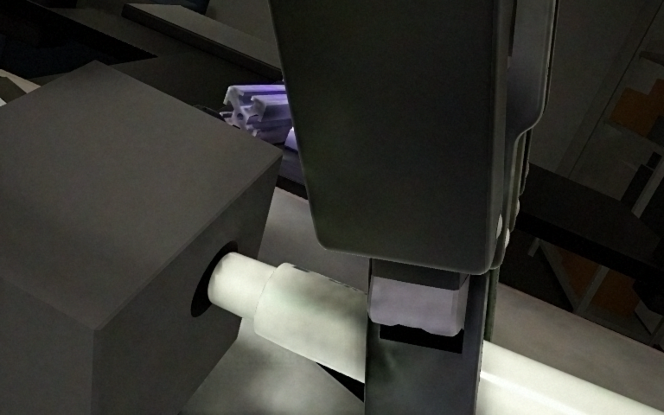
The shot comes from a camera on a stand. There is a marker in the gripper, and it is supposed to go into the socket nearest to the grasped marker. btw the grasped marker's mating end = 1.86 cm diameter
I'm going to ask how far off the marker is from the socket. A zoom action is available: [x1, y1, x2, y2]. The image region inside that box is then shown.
[160, 125, 450, 415]
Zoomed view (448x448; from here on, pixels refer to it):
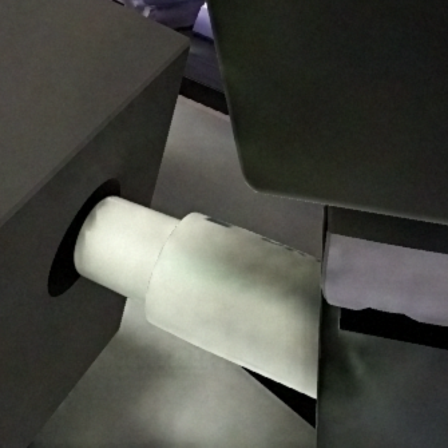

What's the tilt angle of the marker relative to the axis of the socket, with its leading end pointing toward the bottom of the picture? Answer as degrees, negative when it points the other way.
5

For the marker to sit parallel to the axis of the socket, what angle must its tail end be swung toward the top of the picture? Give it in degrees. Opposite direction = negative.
-5

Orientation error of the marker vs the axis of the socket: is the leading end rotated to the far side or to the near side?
Far side

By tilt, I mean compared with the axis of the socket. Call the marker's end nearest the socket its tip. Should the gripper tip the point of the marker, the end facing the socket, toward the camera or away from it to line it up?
Toward the camera

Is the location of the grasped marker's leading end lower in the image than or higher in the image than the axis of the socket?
Higher

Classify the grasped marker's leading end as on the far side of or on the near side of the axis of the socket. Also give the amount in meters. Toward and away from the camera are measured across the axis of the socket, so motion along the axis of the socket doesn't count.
Near side, 0.001 m
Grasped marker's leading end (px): [94, 233]
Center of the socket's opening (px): [85, 237]
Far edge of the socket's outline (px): [100, 245]
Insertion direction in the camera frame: [-0.88, -0.43, 0.18]
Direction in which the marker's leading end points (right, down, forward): [-0.90, -0.33, 0.28]
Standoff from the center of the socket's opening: 0.001 m
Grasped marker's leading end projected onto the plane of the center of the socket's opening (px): [87, 229]
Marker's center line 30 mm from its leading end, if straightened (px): [265, 324]
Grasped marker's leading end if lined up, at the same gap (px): [92, 241]
